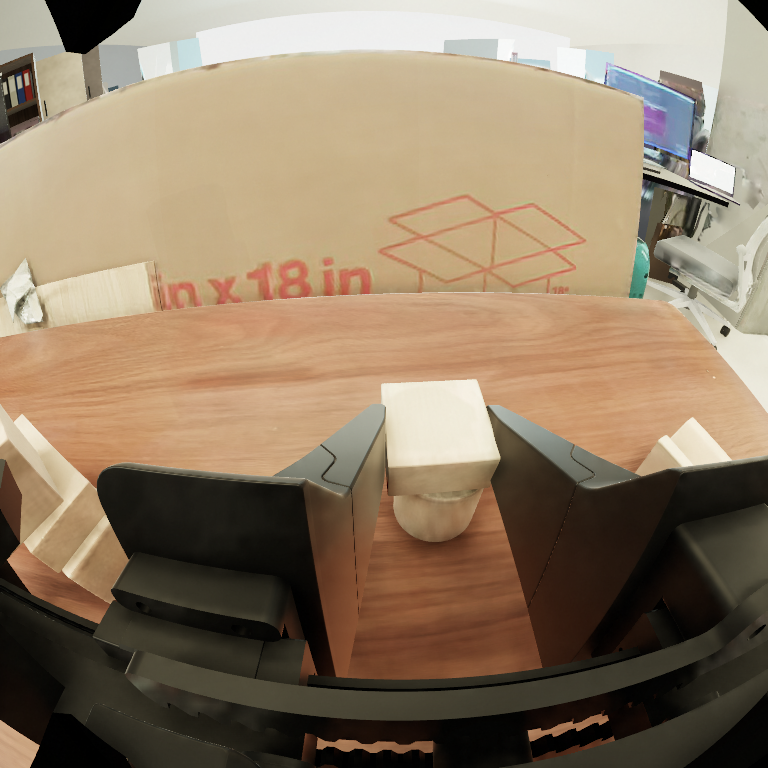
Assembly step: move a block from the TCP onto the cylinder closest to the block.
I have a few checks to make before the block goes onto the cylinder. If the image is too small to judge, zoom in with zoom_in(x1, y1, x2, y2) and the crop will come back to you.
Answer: zoom_in(310, 360, 510, 560)
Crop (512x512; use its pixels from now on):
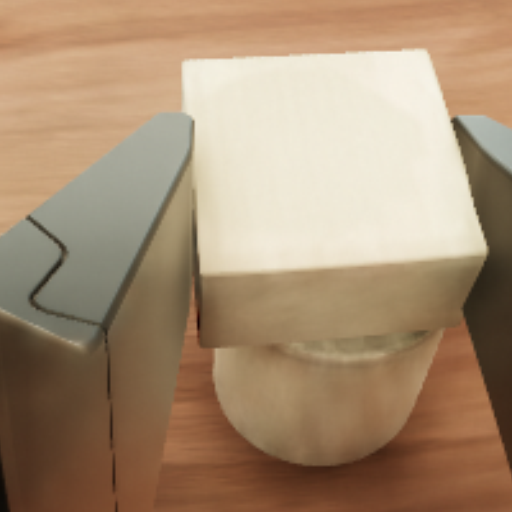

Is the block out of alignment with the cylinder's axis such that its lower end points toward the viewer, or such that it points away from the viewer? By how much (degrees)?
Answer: 1° away

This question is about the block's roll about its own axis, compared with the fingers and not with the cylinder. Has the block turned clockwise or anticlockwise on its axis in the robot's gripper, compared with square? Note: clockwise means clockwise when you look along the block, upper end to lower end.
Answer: Anticlockwise

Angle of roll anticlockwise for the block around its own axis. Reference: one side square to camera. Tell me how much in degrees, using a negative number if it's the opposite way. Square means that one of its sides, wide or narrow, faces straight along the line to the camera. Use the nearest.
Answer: 16
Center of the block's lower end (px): (314, 232)
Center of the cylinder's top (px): (343, 251)
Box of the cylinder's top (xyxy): [219, 158, 463, 356]
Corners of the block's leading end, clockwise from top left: (181, 144), (408, 131), (462, 329), (198, 351)
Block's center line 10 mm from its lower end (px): (323, 178)
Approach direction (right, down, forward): [-0.01, 0.73, 0.68]
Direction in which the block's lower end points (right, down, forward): [0.00, 0.72, 0.70]
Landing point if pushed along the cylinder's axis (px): (312, 243)
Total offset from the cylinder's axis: 3.7 mm
